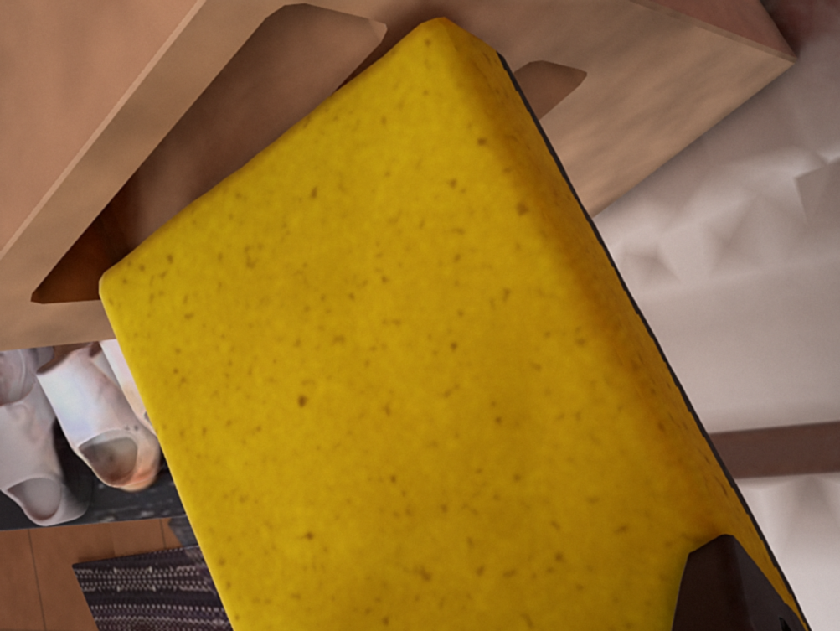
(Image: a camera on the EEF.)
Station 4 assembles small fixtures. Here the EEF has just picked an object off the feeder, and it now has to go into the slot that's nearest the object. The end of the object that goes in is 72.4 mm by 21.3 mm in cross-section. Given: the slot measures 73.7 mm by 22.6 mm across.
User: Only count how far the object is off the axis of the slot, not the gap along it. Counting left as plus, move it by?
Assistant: 13.0 mm
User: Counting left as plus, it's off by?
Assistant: -13.0 mm
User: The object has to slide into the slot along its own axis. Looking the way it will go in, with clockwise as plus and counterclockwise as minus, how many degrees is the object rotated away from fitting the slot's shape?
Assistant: +11°
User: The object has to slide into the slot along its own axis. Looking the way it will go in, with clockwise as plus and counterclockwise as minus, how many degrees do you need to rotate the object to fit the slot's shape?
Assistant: -11°
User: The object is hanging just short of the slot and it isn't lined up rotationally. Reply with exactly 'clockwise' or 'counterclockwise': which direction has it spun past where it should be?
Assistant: clockwise
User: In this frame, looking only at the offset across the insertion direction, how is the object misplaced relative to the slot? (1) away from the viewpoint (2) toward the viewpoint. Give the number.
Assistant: 1
